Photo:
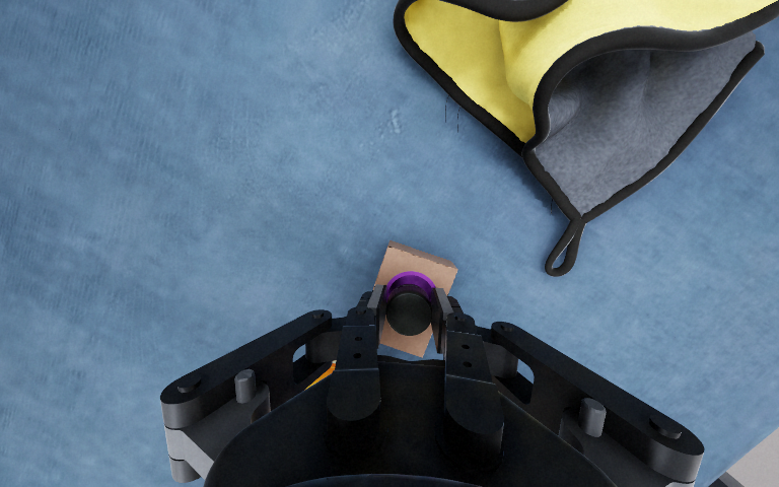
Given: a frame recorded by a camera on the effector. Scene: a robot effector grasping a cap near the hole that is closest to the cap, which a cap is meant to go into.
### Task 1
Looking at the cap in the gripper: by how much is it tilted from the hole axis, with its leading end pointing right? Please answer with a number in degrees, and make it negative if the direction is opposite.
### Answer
-1

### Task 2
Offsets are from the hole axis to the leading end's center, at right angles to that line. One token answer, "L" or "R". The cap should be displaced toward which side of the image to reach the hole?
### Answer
R

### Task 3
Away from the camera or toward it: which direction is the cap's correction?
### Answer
Toward the camera.

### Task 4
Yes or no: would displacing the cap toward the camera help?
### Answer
Yes

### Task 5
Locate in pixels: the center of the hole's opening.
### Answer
(410, 297)

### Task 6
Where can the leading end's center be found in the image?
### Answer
(408, 304)

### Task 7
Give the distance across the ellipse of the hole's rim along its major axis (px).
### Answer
46 px

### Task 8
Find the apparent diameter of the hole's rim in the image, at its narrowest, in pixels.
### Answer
43 px

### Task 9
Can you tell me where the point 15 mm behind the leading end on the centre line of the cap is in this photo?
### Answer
(409, 313)

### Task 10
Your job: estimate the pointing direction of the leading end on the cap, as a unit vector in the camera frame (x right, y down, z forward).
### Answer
[0.05, -0.11, 0.99]

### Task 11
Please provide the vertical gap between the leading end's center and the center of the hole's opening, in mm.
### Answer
2 mm

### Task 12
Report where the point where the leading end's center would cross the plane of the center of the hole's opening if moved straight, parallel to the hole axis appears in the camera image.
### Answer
(408, 303)
